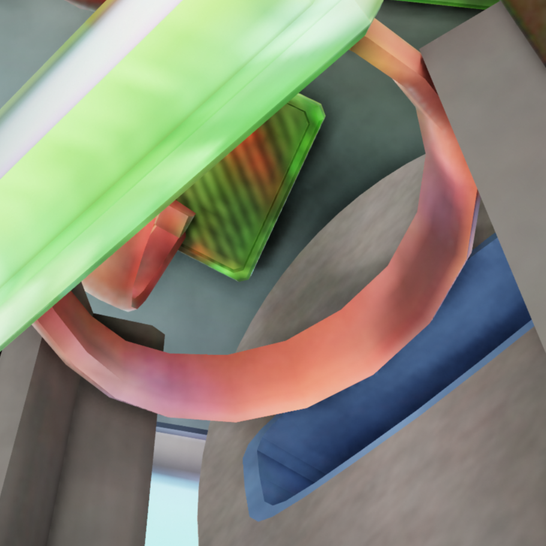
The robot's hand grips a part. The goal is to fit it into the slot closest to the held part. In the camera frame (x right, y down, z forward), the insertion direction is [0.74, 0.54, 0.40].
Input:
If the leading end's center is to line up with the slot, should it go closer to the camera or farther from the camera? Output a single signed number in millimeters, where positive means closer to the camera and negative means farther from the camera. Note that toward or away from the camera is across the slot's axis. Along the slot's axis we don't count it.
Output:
-0.7

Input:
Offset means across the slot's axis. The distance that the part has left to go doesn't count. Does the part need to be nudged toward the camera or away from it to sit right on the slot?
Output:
Away from it

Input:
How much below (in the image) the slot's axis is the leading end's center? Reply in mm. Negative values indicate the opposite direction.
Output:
0.3

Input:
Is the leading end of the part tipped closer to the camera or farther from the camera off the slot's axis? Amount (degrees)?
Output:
4 deg farther

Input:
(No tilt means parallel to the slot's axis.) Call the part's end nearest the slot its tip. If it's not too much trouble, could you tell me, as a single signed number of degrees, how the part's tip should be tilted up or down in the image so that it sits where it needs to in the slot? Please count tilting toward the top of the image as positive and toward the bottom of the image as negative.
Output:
+6°

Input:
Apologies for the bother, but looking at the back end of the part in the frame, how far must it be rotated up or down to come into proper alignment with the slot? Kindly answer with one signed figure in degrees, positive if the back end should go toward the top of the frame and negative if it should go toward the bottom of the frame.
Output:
-6°

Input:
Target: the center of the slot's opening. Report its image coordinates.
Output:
(396, 366)

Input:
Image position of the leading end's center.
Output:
(364, 345)

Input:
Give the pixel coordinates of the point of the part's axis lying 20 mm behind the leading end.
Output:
(264, 250)

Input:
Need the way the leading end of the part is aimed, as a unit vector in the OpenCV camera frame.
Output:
[0.65, 0.60, 0.46]

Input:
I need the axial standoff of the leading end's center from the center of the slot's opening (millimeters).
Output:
6.7

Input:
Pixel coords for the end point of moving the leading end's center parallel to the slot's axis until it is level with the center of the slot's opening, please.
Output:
(398, 370)
